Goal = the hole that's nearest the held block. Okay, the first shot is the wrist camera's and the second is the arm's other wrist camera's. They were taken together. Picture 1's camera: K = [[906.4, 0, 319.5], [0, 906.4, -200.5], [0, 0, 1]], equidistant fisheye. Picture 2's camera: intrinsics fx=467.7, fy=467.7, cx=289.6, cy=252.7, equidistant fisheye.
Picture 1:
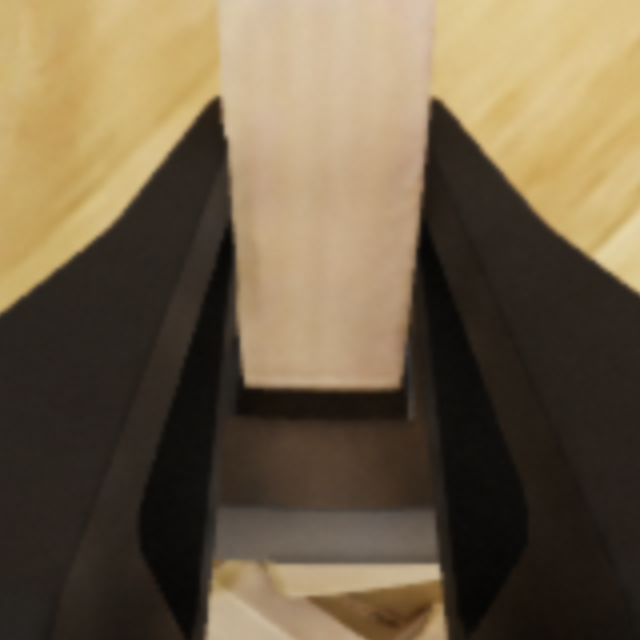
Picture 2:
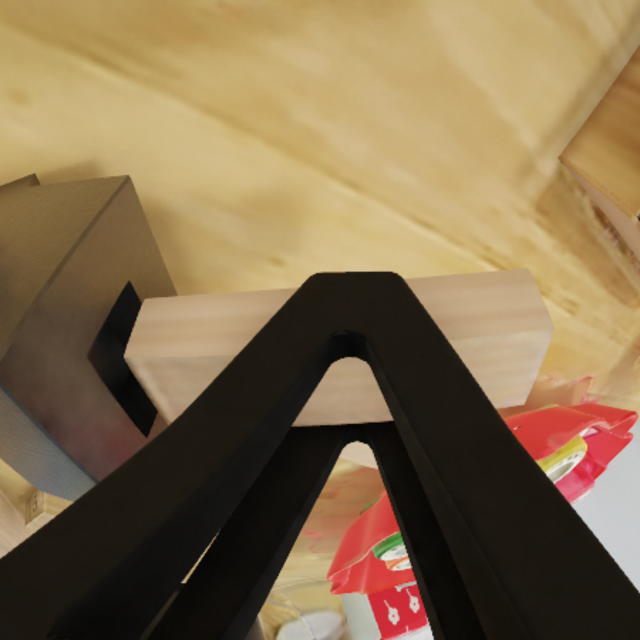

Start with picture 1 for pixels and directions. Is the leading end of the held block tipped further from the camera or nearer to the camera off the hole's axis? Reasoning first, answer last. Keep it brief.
Leading end at [323, 354]
50 mm back along its center line: [326, 81]
If it were straight, that would be at [323, 115]
The difference has a component of 35.6 px further from the camera
At about 6.28 px/mm, that's 35.6 / 6.28 = 5.7 mm
Its back end leans asin(5.7 / 50) = 7° that way, so its leading end points nearer to the camera
So: nearer

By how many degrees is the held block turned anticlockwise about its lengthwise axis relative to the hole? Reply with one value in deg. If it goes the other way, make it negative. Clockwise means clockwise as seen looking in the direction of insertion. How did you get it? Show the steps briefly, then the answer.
Across its leading end, its midline runs from [247, 352] to [398, 354]
Matched to the hole, that would run from [247, 351] to [398, 354]
So it's rolled about 0°
So: 0
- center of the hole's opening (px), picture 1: [322, 367]
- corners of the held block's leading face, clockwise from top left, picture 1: [251, 317], [396, 319], [400, 390], [244, 388]
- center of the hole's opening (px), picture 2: [137, 363]
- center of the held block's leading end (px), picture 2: [154, 365]
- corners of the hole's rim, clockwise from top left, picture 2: [129, 277], [175, 367], [147, 440], [85, 356]
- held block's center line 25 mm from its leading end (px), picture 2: [290, 361]
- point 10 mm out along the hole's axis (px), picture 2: [185, 367]
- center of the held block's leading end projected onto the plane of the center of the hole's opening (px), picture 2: [137, 363]
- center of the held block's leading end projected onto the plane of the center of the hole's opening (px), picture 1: [323, 366]
